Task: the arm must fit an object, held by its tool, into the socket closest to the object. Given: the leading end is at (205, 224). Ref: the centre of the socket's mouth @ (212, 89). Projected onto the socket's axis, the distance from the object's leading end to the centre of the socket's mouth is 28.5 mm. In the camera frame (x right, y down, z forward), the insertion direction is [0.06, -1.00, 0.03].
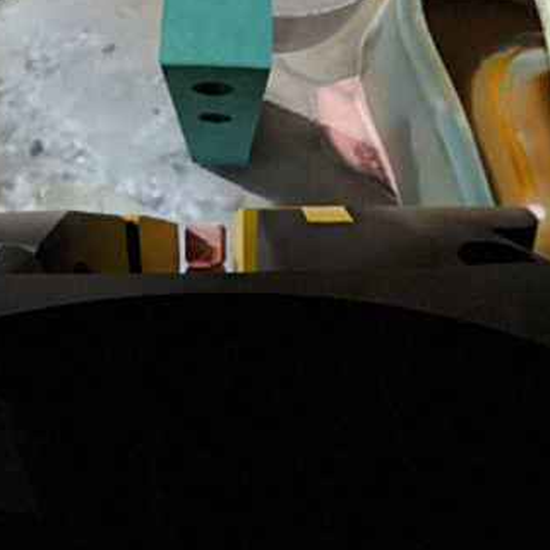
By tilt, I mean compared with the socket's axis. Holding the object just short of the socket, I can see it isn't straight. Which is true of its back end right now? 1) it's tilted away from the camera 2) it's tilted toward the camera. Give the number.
1

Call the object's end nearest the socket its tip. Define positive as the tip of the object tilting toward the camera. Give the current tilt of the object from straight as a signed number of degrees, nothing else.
6

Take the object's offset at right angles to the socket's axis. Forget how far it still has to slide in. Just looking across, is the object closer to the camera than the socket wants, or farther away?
closer

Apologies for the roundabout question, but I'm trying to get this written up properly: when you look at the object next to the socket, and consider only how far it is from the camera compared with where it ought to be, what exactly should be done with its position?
Move it farther from the camera

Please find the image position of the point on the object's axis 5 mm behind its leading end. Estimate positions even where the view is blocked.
(205, 249)

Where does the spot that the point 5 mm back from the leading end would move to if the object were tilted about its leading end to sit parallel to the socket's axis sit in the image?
(203, 249)

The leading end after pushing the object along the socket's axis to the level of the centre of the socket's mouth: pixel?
(212, 86)

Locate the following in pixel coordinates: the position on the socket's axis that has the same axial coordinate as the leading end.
(205, 224)
